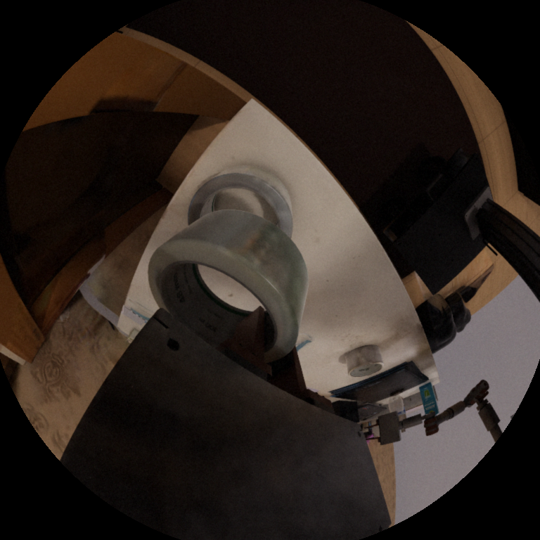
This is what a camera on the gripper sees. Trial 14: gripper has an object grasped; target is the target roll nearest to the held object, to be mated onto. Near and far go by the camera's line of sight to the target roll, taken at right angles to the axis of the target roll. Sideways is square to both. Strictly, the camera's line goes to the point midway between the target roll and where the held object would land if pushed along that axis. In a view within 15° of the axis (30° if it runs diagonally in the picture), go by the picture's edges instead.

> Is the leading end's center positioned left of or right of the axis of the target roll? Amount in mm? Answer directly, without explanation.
15.9 mm right
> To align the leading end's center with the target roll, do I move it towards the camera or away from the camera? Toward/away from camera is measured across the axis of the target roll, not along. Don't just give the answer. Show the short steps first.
Leading end at (240, 275), target roll at (237, 227)
Gap along the axis ≈ 48.7 mm
Pushed straight on, it lands at (249, 243)
Its miss has a component of 10.2 px away from the camera
Scale that way ≈ 0.89 px/mm
Offset = 10.2 / 0.89 = 11.5 mm
So: towards
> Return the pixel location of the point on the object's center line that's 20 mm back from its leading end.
(229, 291)
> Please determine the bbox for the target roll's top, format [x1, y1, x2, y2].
[187, 173, 292, 270]
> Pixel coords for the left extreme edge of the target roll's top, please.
(187, 210)
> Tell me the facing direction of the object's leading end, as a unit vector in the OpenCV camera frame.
[0.27, -0.56, 0.78]
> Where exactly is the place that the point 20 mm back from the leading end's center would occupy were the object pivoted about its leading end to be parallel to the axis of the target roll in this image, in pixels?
(234, 293)
